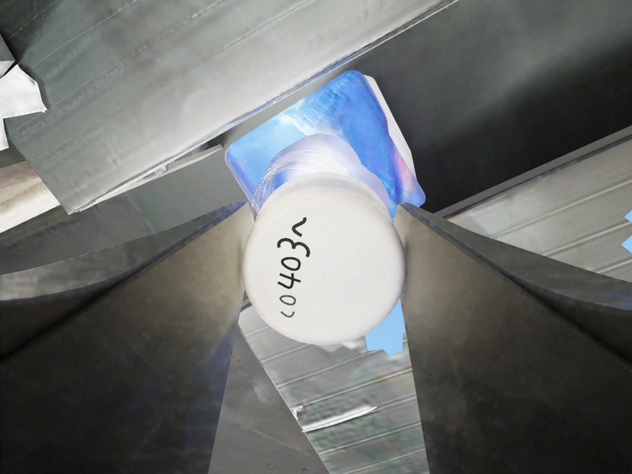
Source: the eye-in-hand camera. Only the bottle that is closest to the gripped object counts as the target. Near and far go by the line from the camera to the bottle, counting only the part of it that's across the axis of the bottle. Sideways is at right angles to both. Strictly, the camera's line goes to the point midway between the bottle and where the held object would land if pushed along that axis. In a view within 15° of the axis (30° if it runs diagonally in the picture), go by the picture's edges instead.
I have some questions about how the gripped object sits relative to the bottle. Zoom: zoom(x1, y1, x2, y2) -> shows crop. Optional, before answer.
zoom(220, 110, 520, 410)
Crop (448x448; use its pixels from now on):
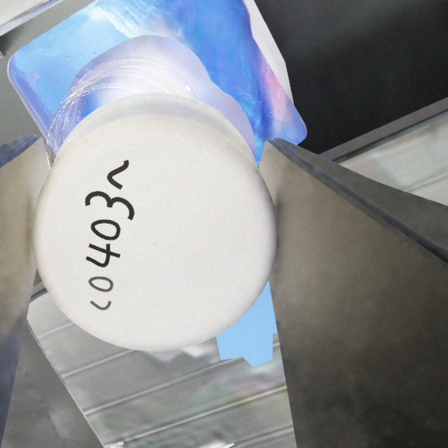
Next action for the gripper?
Tilt the gripped object's back end 5° left and 8° farther from the camera, pivoting on its leading end. Move the gripped object 13.1 mm left and 7.8 mm farther from the camera. Then slide it straight on.
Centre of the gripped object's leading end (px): (154, 197)
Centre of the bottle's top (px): (110, 152)
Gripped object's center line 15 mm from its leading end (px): (154, 221)
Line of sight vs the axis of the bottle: 21°
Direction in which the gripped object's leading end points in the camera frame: [0.02, -0.27, 0.96]
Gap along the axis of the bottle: 29.5 mm
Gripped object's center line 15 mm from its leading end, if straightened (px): (141, 228)
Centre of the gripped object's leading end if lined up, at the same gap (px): (78, 194)
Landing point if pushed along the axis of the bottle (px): (173, 153)
